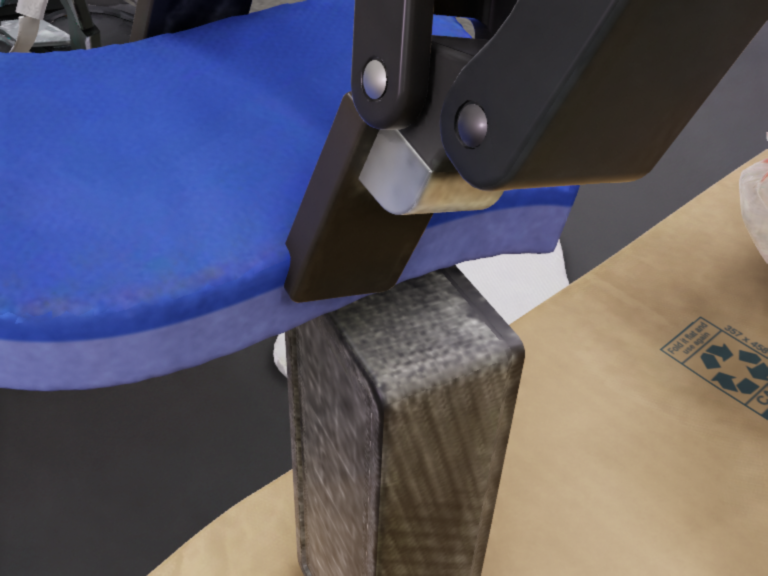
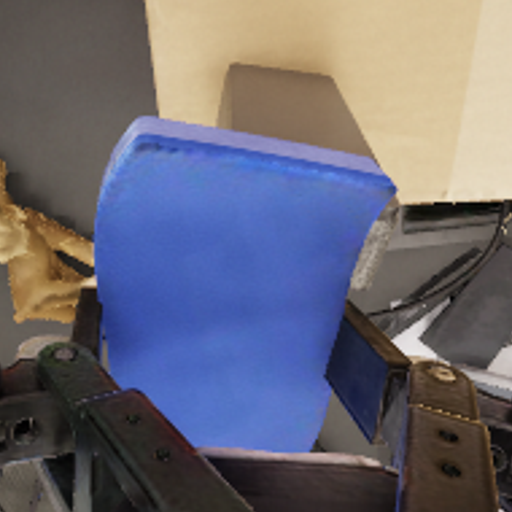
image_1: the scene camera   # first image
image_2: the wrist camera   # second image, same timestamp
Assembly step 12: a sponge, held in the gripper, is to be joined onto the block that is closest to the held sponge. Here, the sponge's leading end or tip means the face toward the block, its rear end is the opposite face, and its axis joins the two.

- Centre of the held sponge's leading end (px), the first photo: (252, 200)
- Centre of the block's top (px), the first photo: (395, 288)
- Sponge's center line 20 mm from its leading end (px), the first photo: (259, 118)
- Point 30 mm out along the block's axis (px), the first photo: (403, 161)
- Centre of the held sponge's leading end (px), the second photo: (210, 302)
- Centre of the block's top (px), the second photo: (302, 240)
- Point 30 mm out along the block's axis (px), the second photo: (316, 304)
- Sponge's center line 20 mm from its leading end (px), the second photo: (219, 346)
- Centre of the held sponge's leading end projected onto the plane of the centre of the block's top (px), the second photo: (211, 278)
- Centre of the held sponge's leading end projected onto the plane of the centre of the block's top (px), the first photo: (255, 246)

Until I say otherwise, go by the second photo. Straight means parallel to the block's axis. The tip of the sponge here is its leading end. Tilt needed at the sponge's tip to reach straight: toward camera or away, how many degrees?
Toward, 2.3°

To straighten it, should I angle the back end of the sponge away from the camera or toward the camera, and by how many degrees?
Away from the camera, 2.3 degrees

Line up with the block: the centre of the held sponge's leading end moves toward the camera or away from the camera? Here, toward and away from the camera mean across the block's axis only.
Toward

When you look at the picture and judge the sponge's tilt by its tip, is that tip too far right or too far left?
The tip is too far left.

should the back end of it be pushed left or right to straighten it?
left

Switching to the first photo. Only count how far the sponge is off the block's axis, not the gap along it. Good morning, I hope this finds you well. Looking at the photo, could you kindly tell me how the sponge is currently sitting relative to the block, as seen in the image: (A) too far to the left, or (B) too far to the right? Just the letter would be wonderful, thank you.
A
